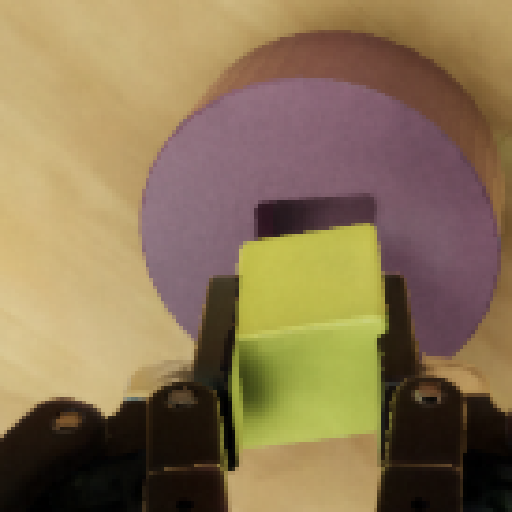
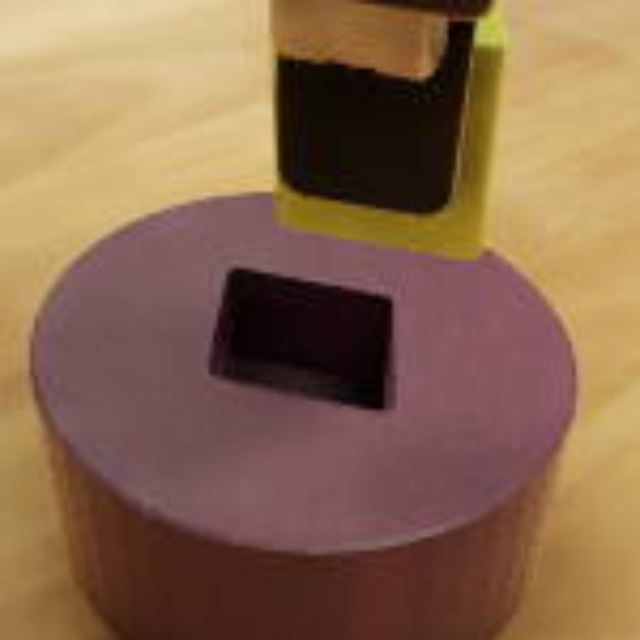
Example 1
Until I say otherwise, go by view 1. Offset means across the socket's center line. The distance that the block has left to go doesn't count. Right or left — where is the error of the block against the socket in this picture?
Right
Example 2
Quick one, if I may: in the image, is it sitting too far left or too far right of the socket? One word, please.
right
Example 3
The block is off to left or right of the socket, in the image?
Right
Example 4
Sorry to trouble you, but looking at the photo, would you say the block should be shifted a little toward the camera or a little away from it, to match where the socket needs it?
away
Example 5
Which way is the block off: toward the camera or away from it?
Toward the camera, 11.7 mm.
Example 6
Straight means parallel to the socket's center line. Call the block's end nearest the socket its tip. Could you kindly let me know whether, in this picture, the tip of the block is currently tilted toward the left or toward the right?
The tip is tilted toward the left.
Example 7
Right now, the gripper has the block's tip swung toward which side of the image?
Left
